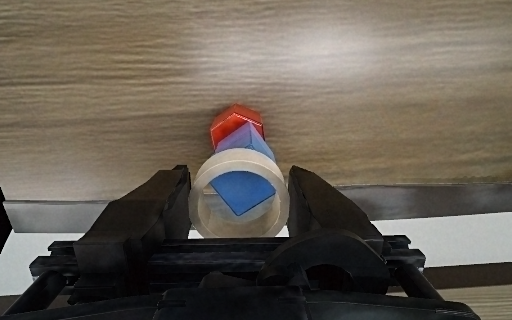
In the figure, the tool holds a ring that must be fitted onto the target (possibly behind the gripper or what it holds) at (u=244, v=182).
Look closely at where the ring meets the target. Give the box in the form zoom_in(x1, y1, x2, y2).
zoom_in(150, 110, 300, 260)
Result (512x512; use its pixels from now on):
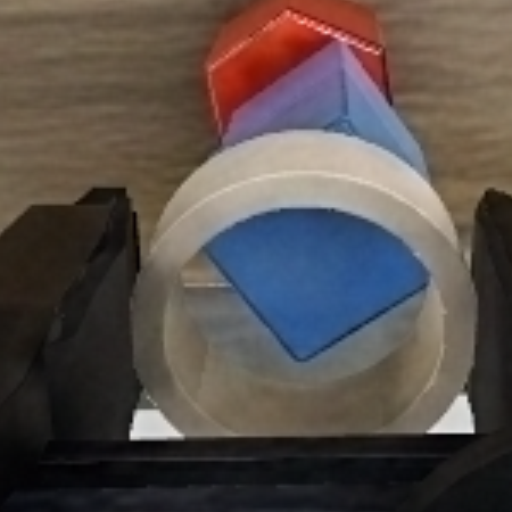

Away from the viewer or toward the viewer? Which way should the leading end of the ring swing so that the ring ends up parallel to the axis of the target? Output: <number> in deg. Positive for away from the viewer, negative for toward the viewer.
1

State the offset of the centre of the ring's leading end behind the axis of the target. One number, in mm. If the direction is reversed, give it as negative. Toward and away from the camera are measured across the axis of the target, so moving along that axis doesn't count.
-2.6

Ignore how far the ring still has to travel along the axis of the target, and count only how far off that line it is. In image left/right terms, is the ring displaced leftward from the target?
Yes

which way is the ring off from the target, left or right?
left
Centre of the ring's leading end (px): (306, 276)
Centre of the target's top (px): (321, 248)
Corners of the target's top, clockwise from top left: (177, 226), (346, 113), (460, 270), (298, 371)
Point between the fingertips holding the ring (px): (306, 280)
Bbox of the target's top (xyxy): [177, 113, 460, 371]
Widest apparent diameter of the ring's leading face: 310 px
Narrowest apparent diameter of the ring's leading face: 276 px
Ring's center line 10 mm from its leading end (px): (305, 314)
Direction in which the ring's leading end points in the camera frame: [-0.05, -0.35, 0.93]
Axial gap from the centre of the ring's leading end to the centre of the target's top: 14.1 mm
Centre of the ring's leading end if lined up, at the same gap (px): (320, 294)
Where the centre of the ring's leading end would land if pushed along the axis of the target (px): (308, 232)
